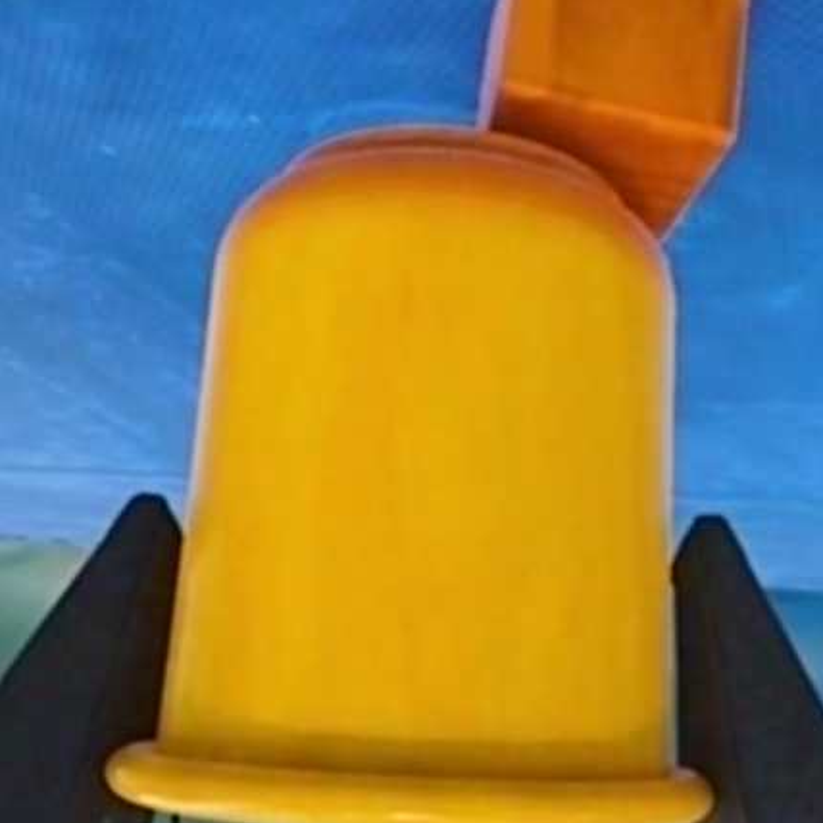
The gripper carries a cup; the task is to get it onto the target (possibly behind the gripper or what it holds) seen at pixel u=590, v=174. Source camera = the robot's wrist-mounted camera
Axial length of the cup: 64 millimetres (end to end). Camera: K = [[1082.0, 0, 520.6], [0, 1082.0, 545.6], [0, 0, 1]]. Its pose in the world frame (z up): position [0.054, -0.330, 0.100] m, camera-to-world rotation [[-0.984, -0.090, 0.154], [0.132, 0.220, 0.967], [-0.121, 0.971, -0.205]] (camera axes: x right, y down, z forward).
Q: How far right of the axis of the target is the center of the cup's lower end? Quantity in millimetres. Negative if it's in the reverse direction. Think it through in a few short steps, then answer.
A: Leading end at (453, 213), target at (590, 174)
Gap along the axis ≈ 7.1 mm
Pushed straight on, it lands at (462, 156)
Its miss has a component of 129.3 px left
Scale that way ≈ 8.86 px/mm
Offset = 129.3 / 8.86 = 14.6 mm
So: -14.6
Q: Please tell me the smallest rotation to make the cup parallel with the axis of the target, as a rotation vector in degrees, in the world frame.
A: [4, 3, 0]
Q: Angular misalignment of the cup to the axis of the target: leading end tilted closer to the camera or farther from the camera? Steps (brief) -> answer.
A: If it were straight, the cup would be seen about 62° from end-on
It's seen about 65° from end-on
Its tail end leans 65 - 62 = 3° farther from the camera, so its leading end points closer to the camera
So: closer
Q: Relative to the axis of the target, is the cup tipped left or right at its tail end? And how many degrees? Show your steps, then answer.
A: Leading end at (453, 213)
50 mm back along its center line: (424, 664)
If it were straight, that would be at (388, 659)
The difference has a component of 34.9 px right
At about 9.69 px/mm, that's 34.9 / 9.69 = 3.6 mm
Its tail end leans asin(3.6 / 50) = 4° that way, so its leading end points left
So: 4° right
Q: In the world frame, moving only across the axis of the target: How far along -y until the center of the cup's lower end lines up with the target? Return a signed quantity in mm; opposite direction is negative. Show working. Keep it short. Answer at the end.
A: Move right ≈ 14.6 mm, along [-0.98, 0.20, 0.00]
Move farther from the camera ≈ -0.1 mm, along [0.20, 0.98, 0.00]
y: 14.6 × 0.2 + -0.1 × 0.98 = 2.8 mm
So: -2.8
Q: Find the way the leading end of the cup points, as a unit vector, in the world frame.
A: [0.06, -0.08, -1.00]
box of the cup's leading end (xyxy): [280, 123, 625, 279]
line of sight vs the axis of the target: 59°
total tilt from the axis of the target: 6°
